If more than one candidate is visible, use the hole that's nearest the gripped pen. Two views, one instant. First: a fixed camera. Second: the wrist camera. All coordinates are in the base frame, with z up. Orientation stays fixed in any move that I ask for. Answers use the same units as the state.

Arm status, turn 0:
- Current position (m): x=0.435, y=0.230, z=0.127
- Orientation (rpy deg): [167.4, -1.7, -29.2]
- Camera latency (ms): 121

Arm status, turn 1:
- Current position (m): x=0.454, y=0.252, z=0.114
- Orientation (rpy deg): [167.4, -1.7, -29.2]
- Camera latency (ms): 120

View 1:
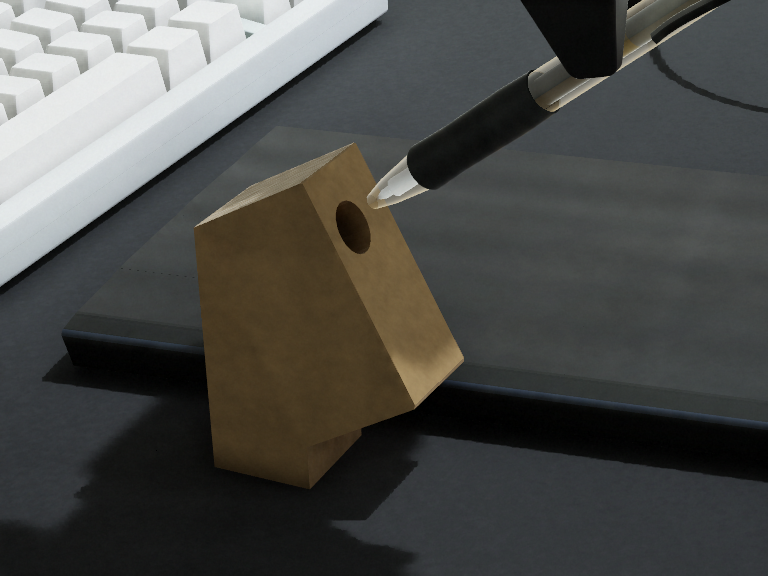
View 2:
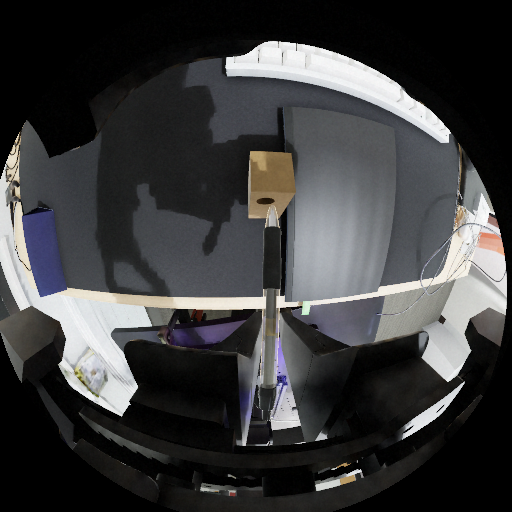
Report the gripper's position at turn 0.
x=0.435, y=0.230, z=0.127
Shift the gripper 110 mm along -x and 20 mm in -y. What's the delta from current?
x=-0.110, y=-0.020, z=0.000
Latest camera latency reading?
120 ms
